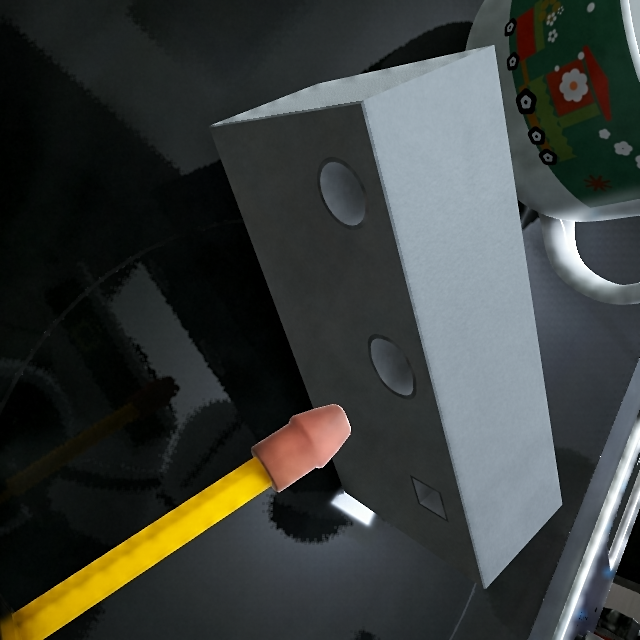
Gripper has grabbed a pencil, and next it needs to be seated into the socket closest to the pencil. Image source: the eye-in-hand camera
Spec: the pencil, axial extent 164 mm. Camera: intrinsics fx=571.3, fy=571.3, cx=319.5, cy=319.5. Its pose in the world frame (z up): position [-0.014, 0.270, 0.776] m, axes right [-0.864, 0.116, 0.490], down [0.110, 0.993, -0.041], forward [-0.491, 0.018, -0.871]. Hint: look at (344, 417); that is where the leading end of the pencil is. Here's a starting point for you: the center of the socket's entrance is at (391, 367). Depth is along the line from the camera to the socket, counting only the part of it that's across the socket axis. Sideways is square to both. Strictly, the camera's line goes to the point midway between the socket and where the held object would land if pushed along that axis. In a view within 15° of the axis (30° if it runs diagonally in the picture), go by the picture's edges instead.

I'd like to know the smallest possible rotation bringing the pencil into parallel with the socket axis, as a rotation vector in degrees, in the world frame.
[3, -8, 0]
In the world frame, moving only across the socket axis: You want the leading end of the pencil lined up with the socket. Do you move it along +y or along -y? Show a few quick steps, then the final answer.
Move toward the bottom of the picture ≈ -2.9 mm, along [-0.35, 0.85, 0.39]
Move to the far side ≈ 2.7 mm, along [-0.15, 0.36, -0.92]
y: -2.9 × 0.85 + 2.7 × 0.36 = -1.5 mm
Answer: -y
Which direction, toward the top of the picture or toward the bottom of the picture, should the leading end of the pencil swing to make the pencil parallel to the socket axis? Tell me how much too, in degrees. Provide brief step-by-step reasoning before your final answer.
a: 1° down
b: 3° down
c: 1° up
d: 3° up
Leading end at (344, 417)
50 mm back along its center line: (151, 545)
If it were straight, that would be at (157, 558)
The difference has a component of 14.2 px toward the top of the picture
At about 5.0 px/mm, that's 14.2 / 5.0 = 2.8 mm
Its tail end leans asin(2.8 / 50) = 3° that way, so its leading end points toward the bottom of the picture
Answer: d
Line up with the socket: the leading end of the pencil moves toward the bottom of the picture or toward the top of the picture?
Up
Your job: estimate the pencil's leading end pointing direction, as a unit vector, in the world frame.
[-0.92, -0.38, 0.15]
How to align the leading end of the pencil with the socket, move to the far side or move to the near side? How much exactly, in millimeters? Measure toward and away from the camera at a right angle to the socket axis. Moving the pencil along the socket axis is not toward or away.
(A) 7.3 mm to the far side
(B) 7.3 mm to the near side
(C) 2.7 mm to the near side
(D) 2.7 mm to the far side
D
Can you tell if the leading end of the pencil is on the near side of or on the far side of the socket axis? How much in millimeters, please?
Near side, 2.7 mm
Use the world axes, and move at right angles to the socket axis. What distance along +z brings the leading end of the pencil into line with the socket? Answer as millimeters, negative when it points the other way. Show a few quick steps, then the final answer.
Move toward the bottom of the picture ≈ -2.9 mm, along [-0.35, 0.85, 0.39]
Move to the far side ≈ 2.7 mm, along [-0.15, 0.36, -0.92]
z: -2.9 × 0.39 + 2.7 × -0.92 = -3.6 mm
Answer: -3.6
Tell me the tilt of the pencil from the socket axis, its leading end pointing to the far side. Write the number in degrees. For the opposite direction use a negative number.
-8
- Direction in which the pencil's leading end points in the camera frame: [0.82, -0.48, 0.32]
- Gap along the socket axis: 20.0 mm
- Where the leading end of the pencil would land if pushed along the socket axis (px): (402, 373)
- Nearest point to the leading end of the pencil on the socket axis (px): (333, 410)
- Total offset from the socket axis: 4.0 mm
